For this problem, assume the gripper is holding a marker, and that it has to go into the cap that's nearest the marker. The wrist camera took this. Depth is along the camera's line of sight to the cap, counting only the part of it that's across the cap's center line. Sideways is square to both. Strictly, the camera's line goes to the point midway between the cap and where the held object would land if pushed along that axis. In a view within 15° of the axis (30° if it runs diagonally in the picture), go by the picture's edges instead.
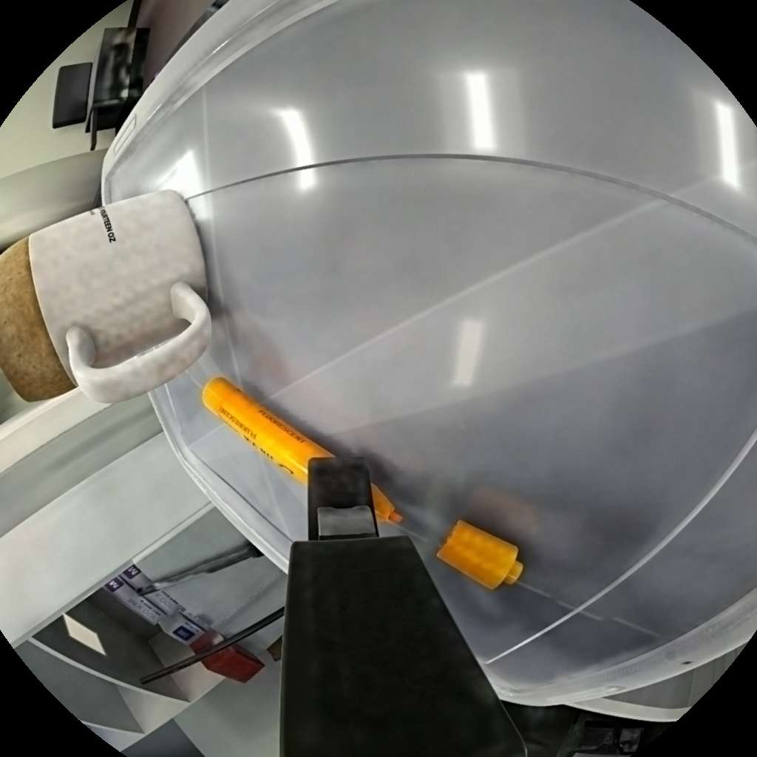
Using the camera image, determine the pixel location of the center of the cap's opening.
(448, 537)
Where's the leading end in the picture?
(401, 521)
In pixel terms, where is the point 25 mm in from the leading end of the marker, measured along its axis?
(347, 488)
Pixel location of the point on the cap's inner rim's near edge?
(449, 538)
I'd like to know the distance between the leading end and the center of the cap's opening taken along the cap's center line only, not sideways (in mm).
18.4
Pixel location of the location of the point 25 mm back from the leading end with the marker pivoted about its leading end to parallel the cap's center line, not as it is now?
(348, 486)
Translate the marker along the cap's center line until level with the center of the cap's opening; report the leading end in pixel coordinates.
(442, 546)
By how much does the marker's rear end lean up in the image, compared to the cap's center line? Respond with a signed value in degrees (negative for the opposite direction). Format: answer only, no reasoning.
-2
